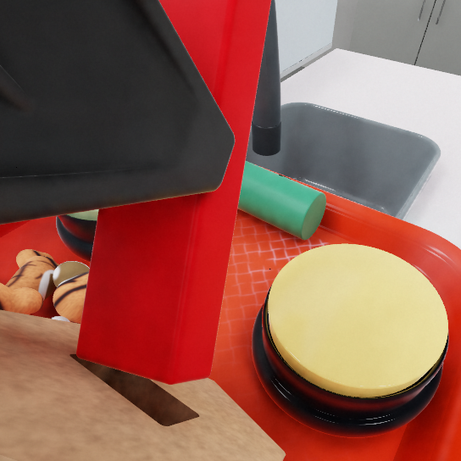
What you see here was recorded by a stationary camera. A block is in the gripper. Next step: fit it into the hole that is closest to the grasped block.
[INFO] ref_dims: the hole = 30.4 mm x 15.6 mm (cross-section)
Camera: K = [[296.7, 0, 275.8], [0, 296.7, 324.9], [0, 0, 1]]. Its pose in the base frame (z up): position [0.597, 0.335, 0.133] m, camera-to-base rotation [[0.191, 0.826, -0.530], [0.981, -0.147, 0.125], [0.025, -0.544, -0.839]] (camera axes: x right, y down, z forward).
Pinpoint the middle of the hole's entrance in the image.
(137, 386)

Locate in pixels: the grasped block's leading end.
(143, 368)

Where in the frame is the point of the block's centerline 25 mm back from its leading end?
(160, 260)

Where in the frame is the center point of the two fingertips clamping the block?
(176, 175)

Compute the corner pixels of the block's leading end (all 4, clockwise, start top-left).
(72, 358), (124, 355), (212, 379), (170, 387)

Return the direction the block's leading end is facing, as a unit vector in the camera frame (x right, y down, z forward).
[-0.16, 0.99, 0.01]

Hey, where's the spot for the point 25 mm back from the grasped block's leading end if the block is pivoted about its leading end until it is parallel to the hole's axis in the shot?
(196, 273)

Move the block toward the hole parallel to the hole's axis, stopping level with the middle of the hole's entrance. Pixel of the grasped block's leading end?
(131, 389)

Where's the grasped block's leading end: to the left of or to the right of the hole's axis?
left

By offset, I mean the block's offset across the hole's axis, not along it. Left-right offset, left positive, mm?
0.7 mm

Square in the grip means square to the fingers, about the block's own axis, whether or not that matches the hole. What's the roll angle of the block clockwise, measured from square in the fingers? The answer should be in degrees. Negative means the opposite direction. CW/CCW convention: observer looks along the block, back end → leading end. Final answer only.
-10

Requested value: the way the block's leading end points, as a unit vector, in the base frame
[0.78, -0.30, -0.55]

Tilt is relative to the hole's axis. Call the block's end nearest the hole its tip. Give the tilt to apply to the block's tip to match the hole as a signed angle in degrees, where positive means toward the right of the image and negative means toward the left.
-19°

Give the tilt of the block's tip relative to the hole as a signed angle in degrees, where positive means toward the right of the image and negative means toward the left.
+19°

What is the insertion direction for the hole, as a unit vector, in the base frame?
[0.64, -0.61, -0.47]

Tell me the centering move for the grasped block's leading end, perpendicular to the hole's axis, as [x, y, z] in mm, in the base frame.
[-1.9, 0.1, -2.8]

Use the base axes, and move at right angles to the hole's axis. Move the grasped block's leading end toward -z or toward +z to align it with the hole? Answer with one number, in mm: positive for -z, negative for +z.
+2.8

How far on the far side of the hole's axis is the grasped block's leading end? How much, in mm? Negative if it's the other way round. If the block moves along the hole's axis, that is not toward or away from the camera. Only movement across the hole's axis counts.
-3.3

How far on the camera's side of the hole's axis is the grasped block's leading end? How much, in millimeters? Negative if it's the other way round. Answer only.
+3.3

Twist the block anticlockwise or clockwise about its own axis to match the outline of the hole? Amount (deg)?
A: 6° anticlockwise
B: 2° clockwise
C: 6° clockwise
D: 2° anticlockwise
A
